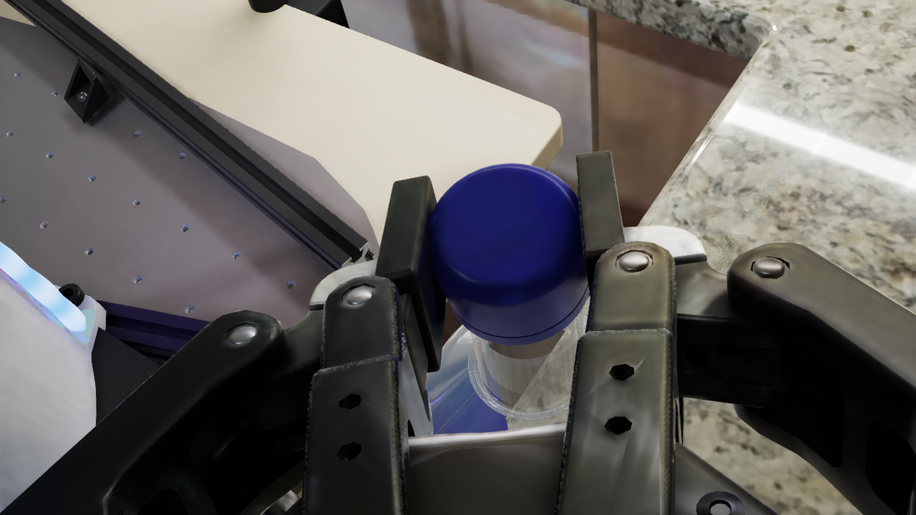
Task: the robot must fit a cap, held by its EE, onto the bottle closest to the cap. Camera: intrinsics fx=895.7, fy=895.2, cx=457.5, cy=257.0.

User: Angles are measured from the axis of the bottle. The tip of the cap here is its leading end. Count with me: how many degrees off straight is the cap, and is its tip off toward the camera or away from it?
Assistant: 5 degrees, away from the camera.
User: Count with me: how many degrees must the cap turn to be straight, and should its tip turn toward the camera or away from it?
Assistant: 5 degrees, toward the camera.
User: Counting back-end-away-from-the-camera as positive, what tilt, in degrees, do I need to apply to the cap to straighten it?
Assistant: 5 degrees
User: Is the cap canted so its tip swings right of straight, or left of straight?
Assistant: Right
